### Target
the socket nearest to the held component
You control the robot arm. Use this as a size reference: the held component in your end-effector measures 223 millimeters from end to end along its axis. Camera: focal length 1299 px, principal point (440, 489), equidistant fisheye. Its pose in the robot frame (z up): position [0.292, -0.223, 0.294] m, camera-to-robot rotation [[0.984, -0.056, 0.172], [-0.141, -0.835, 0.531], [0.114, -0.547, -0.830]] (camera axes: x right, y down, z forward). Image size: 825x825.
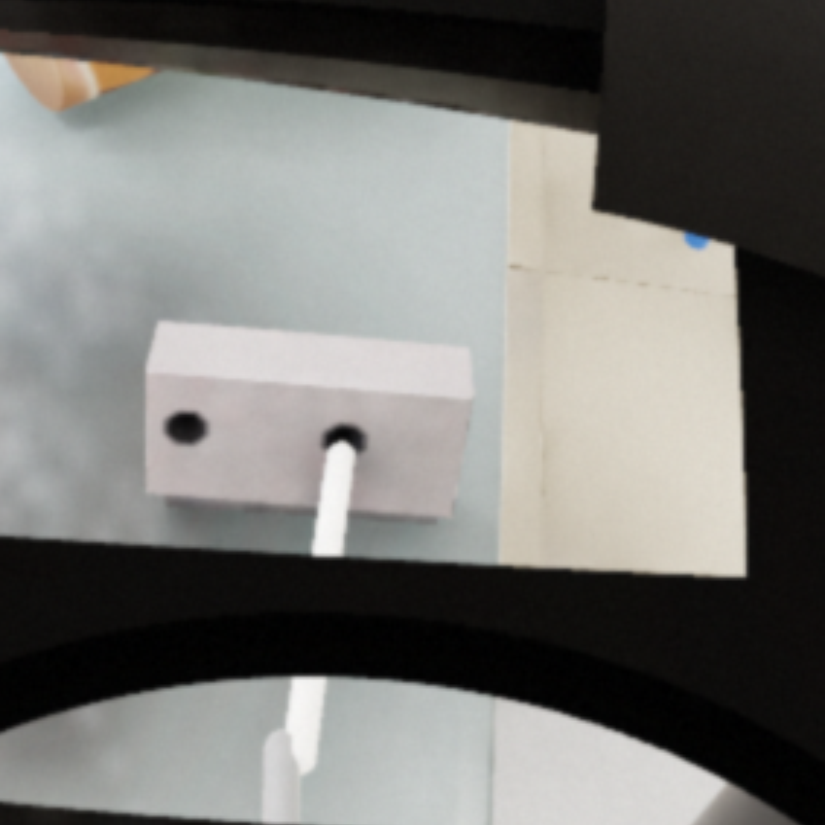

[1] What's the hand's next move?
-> It's lined up and straight, so push it straight in.
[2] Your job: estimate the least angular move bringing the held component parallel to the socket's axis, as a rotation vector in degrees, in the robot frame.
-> [-1, 0, 0]
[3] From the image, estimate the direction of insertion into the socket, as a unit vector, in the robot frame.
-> [0.13, 0.94, -0.30]
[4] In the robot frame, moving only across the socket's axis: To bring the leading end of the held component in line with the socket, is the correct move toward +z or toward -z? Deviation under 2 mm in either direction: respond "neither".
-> neither
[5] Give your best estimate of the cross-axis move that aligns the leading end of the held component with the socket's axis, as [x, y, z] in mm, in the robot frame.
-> [0.6, -0.1, 0.1]
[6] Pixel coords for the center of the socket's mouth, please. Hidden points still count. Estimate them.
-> (344, 441)
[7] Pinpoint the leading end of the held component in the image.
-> (341, 447)
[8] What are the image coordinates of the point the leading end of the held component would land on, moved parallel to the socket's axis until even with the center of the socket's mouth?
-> (341, 441)
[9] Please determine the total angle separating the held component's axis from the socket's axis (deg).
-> 1 degree
